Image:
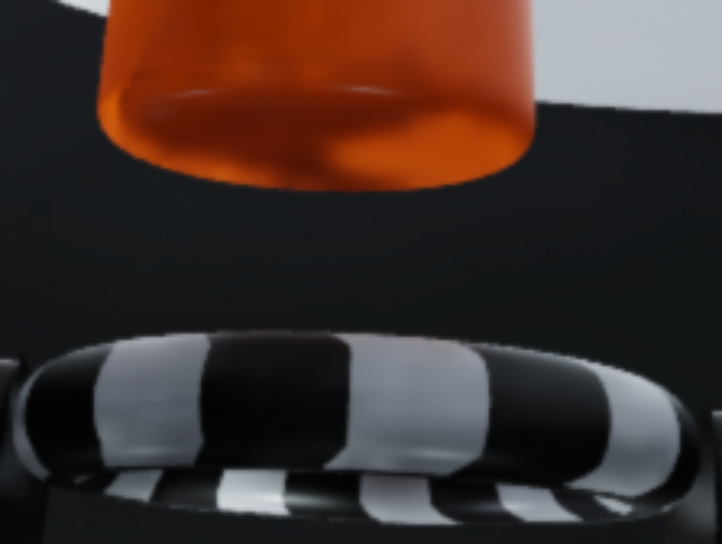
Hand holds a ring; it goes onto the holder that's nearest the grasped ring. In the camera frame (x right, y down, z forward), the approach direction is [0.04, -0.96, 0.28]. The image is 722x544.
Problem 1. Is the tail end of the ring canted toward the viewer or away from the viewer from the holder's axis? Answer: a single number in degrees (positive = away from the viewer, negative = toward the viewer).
-4
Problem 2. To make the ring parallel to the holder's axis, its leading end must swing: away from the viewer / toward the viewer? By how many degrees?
Toward, 4 degrees
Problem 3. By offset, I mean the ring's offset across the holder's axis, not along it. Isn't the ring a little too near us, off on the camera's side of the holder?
No
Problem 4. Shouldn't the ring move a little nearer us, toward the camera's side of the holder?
Yes
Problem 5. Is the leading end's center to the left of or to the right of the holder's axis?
Right
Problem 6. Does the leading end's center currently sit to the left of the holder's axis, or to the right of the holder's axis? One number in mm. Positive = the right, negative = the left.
5.1
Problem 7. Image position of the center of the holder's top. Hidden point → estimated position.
(315, 156)
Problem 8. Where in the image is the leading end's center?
(360, 385)
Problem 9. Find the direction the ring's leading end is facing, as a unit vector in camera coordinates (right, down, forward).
[0.06, -0.93, 0.35]
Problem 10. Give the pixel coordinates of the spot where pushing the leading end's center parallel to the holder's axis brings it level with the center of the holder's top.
(368, 166)
